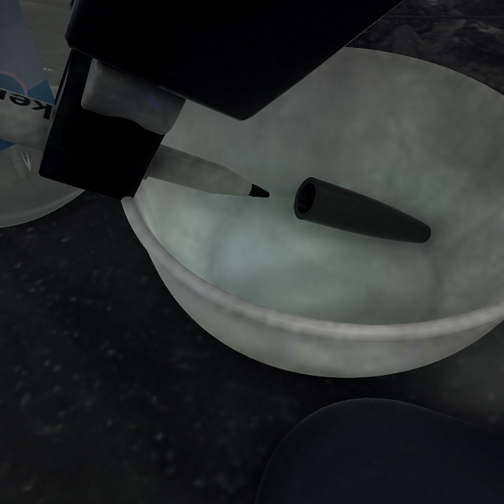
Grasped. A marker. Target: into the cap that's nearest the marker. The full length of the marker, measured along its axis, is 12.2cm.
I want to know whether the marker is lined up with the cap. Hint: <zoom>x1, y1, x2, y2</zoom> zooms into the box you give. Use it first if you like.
<zoom>180, 100, 380, 300</zoom>
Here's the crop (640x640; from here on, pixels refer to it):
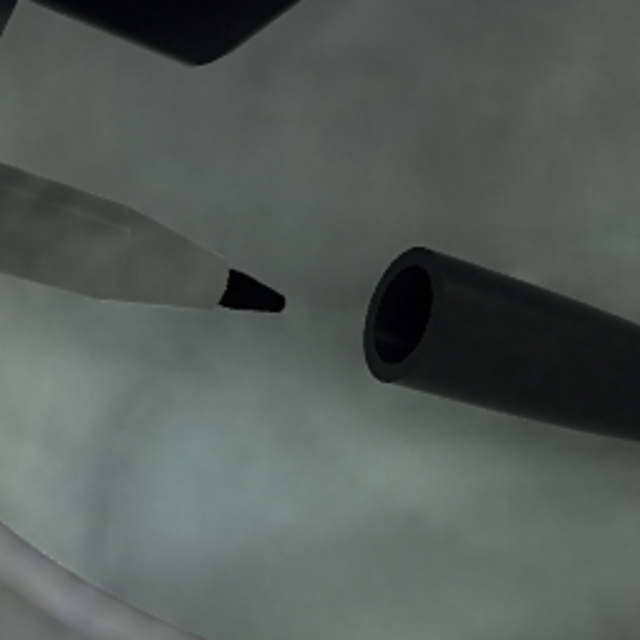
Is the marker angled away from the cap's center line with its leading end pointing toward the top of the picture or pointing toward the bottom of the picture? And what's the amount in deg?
0°
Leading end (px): x=285, y=305
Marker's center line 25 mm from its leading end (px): x=21, y=225
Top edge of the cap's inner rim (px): x=417, y=265
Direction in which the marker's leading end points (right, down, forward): [0.88, 0.21, 0.43]
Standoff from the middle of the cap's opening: 12.0 mm
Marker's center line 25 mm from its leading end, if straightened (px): x=21, y=227
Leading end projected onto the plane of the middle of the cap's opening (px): x=397, y=338
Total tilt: 1°
